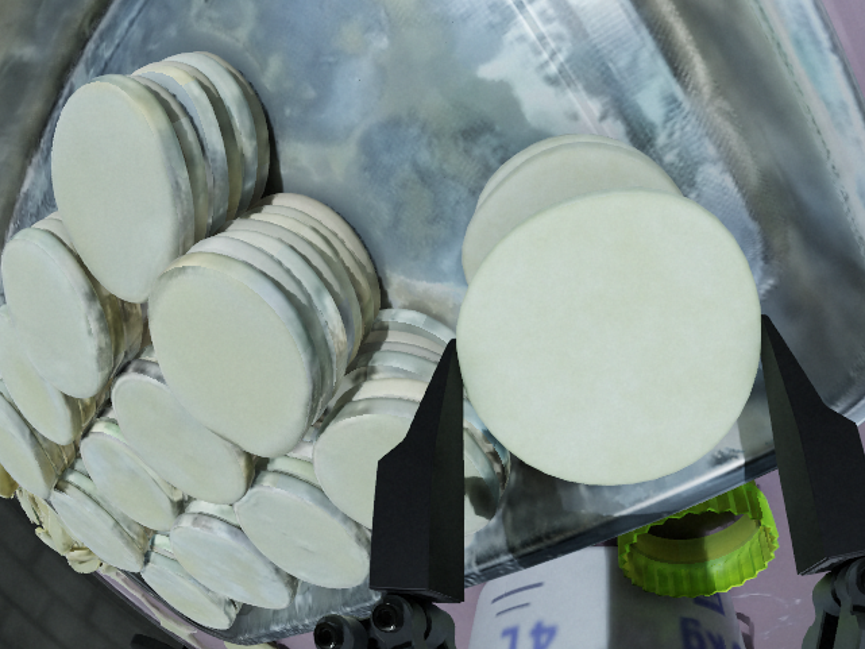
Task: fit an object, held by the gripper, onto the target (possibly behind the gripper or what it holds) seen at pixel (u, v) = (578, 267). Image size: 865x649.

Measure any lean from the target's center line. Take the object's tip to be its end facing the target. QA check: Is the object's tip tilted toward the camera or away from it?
The tip is tilted 13° away from the camera.

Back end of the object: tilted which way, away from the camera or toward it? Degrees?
Toward the camera, 13°

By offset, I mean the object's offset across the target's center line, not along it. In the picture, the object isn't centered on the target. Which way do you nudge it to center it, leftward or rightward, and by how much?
Leftward, 10 mm

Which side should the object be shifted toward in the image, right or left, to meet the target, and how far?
Left, 10 mm
